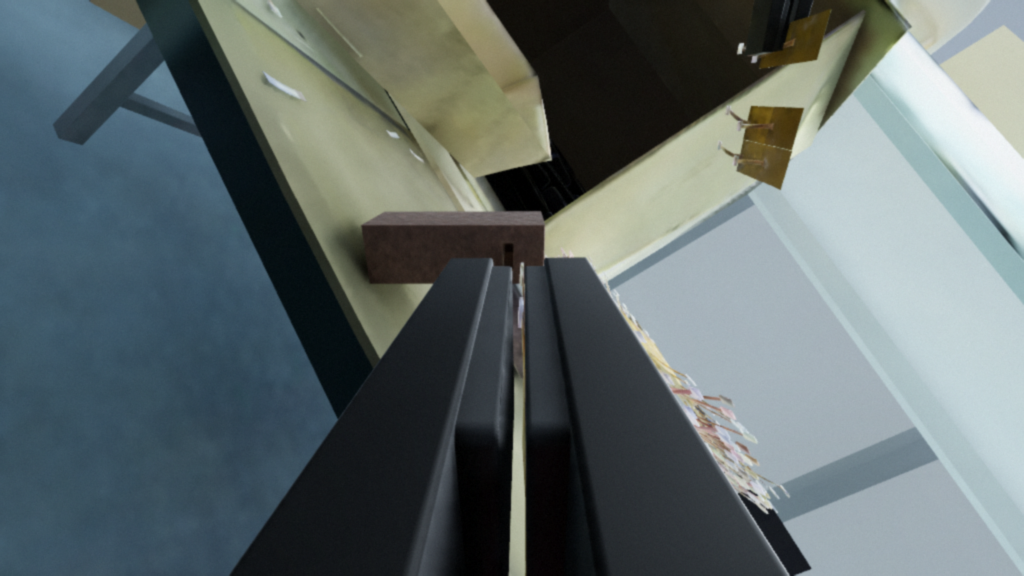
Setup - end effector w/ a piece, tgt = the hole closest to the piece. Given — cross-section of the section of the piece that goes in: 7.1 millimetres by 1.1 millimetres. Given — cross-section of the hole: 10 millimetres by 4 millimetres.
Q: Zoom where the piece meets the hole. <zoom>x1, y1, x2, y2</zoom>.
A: <zoom>490, 220, 590, 320</zoom>
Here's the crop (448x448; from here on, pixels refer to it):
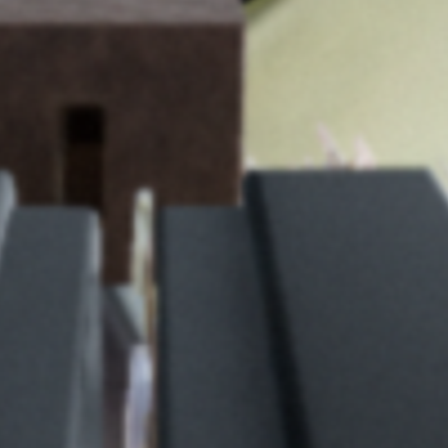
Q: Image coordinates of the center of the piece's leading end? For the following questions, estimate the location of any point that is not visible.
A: [141, 230]
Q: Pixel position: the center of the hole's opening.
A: [81, 163]
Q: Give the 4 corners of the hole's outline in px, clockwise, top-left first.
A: [56, 104], [104, 104], [104, 219], [58, 219]
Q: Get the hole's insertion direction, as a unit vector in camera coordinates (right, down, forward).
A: [0.01, -0.36, 0.93]
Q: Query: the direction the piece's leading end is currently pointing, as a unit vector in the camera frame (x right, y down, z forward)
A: [0.01, -0.34, 0.94]
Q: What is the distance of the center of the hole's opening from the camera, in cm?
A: 14.7 cm
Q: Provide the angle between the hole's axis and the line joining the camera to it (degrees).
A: 17
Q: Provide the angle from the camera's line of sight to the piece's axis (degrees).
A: 18
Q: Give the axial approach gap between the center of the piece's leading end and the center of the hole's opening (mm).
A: 2.3
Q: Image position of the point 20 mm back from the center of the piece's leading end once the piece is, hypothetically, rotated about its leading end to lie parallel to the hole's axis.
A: [144, 319]
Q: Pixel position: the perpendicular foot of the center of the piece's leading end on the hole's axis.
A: [80, 171]
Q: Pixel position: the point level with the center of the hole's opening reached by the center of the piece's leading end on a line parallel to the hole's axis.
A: [140, 221]
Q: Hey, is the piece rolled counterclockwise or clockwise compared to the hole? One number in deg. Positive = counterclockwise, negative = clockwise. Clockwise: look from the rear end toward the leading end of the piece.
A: -4
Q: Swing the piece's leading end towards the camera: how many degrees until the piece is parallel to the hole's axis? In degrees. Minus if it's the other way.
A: +1
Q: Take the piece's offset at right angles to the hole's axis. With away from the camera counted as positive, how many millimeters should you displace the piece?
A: -5.1 mm
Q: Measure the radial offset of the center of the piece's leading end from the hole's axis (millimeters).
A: 7.2
